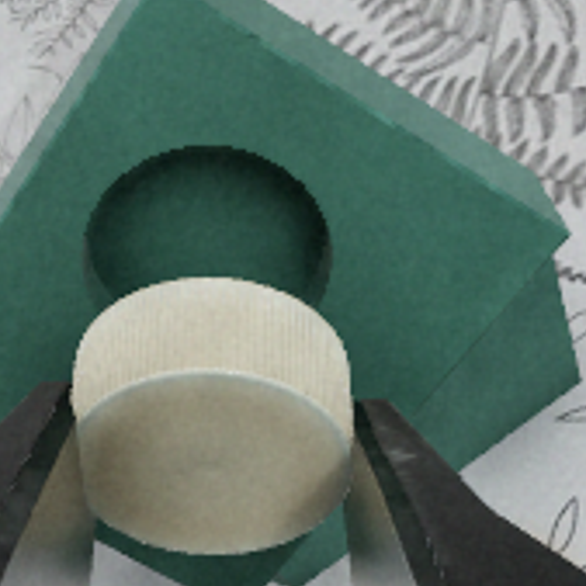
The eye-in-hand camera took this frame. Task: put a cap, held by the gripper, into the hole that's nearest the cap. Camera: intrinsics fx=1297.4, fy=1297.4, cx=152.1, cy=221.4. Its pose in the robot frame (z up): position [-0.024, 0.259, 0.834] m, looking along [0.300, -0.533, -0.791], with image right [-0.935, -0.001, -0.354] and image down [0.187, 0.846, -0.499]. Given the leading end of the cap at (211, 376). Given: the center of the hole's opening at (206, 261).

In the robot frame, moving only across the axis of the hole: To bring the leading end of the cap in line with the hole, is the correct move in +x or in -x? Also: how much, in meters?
0.0009 m -x
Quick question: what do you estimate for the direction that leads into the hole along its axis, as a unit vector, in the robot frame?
[0.17, -0.84, -0.51]
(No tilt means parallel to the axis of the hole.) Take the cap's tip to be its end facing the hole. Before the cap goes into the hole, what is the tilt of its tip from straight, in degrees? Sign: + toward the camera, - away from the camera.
+15°
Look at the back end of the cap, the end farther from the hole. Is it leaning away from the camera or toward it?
Away
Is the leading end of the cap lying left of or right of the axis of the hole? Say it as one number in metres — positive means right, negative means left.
0.0002
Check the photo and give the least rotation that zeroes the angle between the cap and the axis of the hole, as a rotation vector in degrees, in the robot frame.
[14, -1, 6]
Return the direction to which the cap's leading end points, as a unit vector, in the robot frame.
[0.06, -0.95, -0.30]
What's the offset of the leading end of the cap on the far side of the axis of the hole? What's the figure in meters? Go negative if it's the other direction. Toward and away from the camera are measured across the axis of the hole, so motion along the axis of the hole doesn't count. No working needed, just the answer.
0.0042
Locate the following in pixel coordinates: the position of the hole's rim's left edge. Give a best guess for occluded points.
(81, 264)
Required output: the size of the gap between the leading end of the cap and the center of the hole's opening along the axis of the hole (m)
0.0201
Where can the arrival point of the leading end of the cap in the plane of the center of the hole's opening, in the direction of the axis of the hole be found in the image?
(208, 290)
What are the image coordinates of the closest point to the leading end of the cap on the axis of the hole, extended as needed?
(208, 344)
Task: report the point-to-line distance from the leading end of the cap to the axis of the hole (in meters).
0.0042
